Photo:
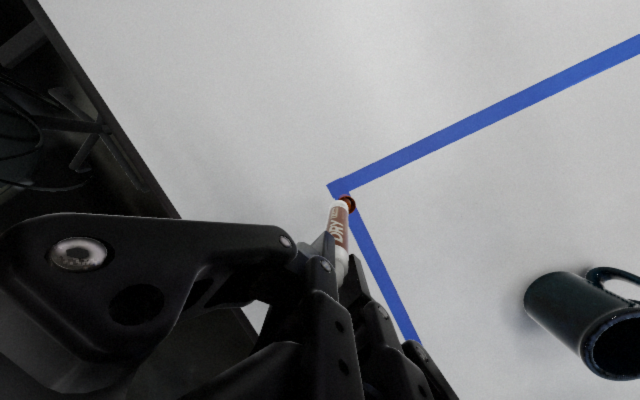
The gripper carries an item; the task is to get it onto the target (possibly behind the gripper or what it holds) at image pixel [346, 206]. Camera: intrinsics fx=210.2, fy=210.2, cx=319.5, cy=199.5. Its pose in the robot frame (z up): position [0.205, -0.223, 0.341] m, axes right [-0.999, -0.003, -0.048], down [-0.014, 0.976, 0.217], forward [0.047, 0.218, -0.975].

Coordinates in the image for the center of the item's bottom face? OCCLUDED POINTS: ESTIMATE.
[338, 208]
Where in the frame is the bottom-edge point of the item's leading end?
[338, 217]
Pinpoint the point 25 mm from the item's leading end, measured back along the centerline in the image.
[337, 219]
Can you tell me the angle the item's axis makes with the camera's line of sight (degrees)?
21°
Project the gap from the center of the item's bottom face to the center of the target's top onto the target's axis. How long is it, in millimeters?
Can't tell exactly at this size: roughly 1 to 22 mm. A closer look would settle it.
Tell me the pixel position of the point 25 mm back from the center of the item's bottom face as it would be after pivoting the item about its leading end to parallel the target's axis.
[340, 216]
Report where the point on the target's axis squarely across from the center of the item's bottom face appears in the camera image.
[347, 208]
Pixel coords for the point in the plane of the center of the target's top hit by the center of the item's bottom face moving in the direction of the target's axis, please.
[338, 207]
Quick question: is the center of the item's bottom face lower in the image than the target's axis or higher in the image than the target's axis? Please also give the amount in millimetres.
0 mm
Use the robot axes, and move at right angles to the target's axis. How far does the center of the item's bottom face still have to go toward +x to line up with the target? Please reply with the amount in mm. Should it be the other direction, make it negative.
-8
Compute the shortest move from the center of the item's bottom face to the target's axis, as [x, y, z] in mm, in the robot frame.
[-7.7, -0.4, 0.0]
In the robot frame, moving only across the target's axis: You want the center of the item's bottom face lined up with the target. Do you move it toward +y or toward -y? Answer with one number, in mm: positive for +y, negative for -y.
0
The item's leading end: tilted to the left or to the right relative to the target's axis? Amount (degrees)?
Right, 4°
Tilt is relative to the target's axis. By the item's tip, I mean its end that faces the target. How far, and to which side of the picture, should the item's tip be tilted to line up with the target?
4° to the left
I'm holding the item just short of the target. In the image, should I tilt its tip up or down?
Down
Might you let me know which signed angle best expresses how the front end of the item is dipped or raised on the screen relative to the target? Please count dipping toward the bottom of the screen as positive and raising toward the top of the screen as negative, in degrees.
-6°
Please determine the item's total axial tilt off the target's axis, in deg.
7°
